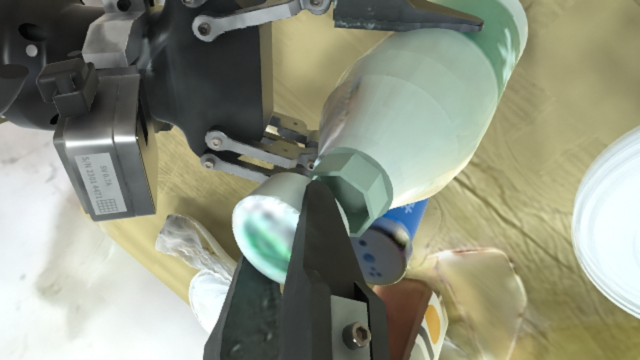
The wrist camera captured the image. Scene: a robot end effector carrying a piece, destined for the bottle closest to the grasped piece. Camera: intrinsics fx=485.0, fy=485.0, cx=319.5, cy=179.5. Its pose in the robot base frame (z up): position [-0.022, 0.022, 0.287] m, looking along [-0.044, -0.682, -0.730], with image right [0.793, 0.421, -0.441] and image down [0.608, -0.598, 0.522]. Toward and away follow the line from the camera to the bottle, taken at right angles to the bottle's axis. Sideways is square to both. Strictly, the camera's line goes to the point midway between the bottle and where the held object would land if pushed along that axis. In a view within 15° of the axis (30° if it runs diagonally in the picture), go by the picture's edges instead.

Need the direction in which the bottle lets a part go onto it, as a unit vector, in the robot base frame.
[0.00, 0.00, -1.00]

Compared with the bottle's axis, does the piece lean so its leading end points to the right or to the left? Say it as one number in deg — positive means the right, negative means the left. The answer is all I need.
3

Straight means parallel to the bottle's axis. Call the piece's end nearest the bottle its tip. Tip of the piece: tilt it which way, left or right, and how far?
3° to the left

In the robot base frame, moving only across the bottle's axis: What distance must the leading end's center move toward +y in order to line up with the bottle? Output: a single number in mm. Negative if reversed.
3

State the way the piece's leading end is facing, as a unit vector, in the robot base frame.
[0.05, -0.01, -1.00]

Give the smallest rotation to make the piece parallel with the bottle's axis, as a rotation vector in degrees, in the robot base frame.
[1, 3, 0]
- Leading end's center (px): (303,216)
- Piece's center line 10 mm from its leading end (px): (284,236)
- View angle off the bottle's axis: 44°
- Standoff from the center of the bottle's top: 9 mm
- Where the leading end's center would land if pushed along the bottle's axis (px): (317,198)
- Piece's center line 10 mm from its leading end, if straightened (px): (286,237)
